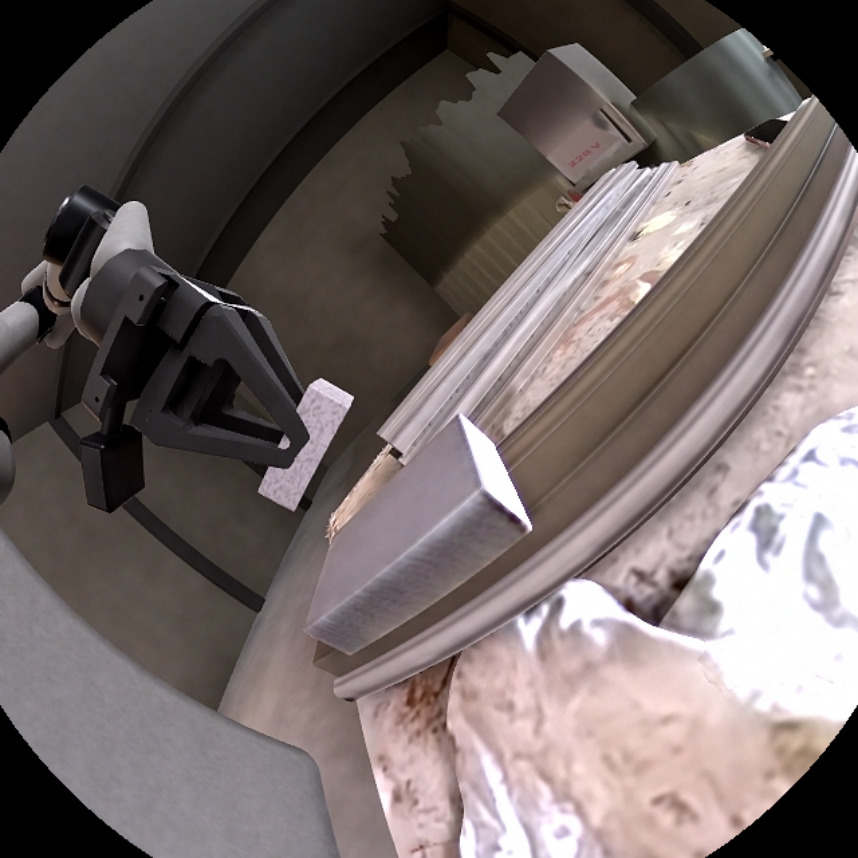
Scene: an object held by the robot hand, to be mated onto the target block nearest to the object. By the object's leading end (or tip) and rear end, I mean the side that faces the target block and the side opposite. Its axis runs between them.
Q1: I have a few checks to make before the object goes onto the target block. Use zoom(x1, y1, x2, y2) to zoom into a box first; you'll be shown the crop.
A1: zoom(200, 290, 630, 720)
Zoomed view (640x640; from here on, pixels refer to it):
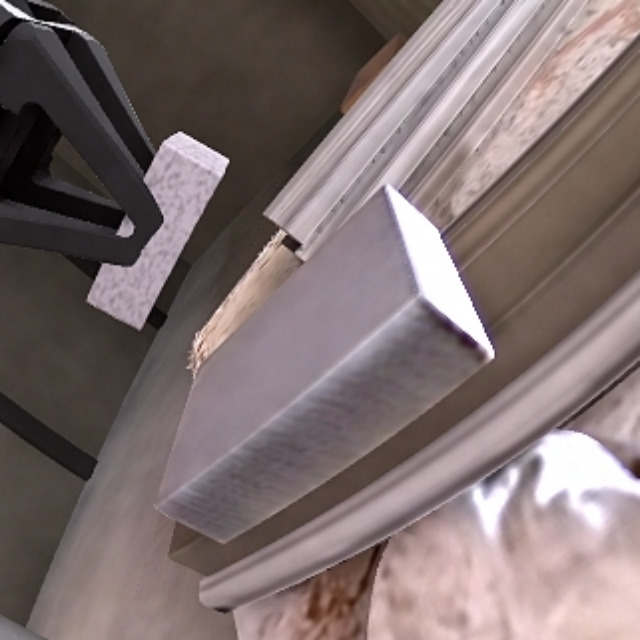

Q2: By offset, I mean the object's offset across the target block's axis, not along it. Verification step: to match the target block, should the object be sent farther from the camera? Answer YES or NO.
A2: NO

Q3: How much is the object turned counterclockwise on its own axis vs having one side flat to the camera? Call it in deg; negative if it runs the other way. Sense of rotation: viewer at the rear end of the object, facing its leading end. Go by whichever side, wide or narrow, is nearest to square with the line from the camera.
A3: -19

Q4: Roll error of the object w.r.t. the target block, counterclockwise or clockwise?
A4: counterclockwise

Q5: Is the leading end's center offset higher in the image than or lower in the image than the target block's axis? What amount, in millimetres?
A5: higher, 8.4 mm

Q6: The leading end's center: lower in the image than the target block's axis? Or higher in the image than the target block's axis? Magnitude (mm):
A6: higher, 8.4 mm

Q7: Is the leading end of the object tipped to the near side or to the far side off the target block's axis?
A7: near side

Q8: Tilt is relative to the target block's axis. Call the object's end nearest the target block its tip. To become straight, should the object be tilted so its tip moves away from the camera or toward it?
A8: It should be tilted so its tip moves away from the camera.

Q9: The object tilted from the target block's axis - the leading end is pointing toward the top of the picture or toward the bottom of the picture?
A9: up

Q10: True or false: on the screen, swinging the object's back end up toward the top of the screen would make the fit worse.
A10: False
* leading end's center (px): [184, 242]
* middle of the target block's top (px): [270, 342]
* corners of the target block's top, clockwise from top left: [196, 364], [385, 178], [422, 292], [151, 510]
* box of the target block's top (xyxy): [151, 178, 422, 510]
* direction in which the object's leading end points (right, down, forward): [0.84, 0.48, 0.25]
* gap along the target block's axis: 33.4 mm
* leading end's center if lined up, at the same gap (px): [175, 271]
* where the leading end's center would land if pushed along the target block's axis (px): [263, 303]
